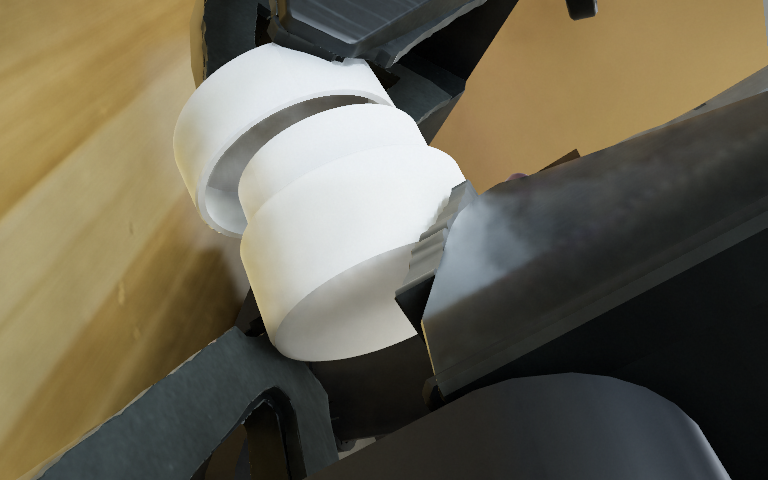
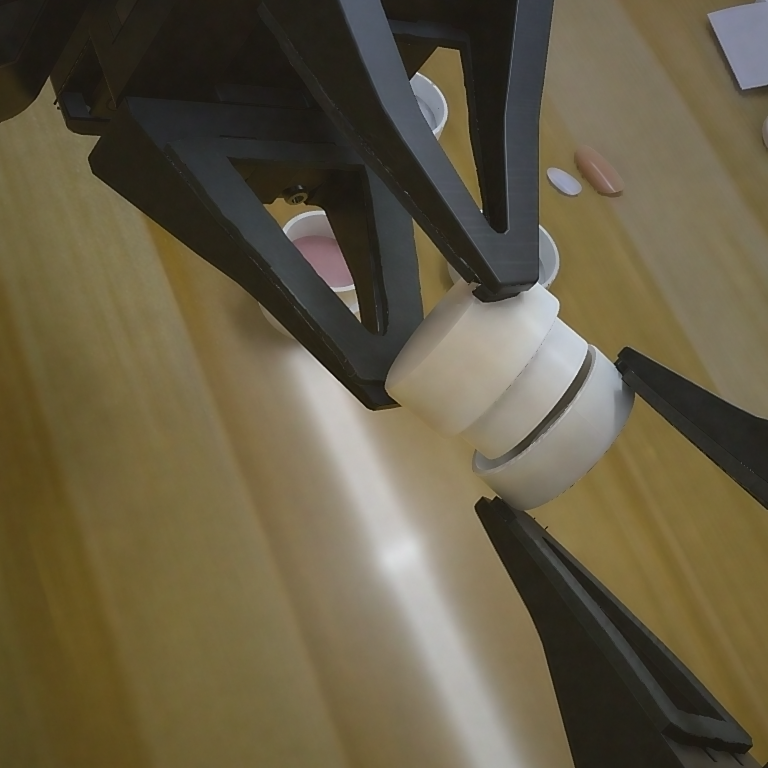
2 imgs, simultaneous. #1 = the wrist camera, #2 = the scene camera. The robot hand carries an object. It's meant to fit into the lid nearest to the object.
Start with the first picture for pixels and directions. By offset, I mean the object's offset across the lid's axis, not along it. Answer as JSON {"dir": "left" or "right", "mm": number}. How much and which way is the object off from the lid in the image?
{"dir": "right", "mm": 3.7}

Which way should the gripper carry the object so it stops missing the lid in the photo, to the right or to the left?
It should carry it to the left.

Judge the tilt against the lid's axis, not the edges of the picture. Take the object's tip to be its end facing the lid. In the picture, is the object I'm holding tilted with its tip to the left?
No

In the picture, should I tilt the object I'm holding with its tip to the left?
Yes

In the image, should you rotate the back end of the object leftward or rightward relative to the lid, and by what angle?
Rightward, 5°
